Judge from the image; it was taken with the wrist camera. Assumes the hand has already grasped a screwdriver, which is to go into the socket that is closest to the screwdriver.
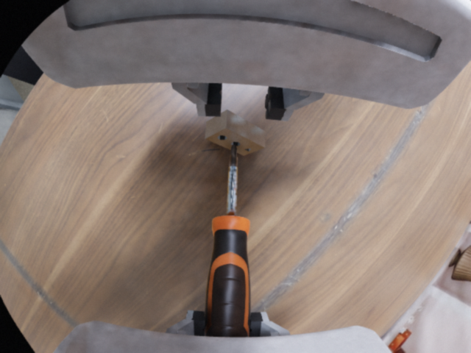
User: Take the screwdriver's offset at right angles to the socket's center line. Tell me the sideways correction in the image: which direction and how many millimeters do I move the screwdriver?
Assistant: Right, 1.6 mm
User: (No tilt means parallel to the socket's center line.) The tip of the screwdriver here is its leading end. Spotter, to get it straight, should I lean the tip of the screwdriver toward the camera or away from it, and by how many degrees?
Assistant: Toward the camera, 3.9°
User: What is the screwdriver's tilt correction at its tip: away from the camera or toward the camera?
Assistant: The tip needs 3.9° toward the camera.
